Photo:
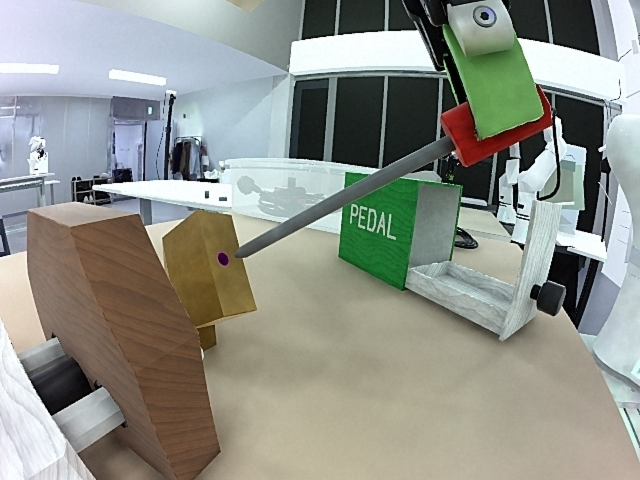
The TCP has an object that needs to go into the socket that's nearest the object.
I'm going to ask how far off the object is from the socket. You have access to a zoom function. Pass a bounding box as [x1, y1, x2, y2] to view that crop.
[200, 200, 300, 300]
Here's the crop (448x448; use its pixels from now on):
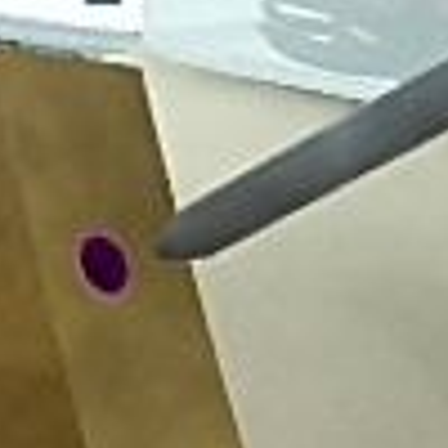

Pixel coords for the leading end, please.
(160, 252)

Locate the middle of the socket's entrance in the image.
(104, 264)

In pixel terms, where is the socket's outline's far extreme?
(122, 254)

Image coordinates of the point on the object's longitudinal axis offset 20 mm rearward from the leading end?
(294, 178)

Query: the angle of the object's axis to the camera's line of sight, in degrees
49

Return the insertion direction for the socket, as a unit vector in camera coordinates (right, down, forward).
[-0.82, 0.38, 0.43]

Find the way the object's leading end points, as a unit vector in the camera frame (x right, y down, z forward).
[-0.81, 0.40, 0.42]

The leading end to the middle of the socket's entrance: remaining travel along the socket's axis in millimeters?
6.3 mm

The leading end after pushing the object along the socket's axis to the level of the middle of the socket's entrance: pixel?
(123, 272)

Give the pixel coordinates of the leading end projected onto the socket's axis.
(141, 244)

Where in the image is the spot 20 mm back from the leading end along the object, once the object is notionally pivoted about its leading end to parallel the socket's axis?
(294, 182)

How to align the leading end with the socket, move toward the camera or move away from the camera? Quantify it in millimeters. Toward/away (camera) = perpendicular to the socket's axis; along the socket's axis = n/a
2.2 mm toward

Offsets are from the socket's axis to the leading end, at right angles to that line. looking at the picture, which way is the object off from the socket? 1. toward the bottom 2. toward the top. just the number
1

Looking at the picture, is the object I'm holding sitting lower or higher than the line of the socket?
lower

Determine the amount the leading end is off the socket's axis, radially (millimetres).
2.8
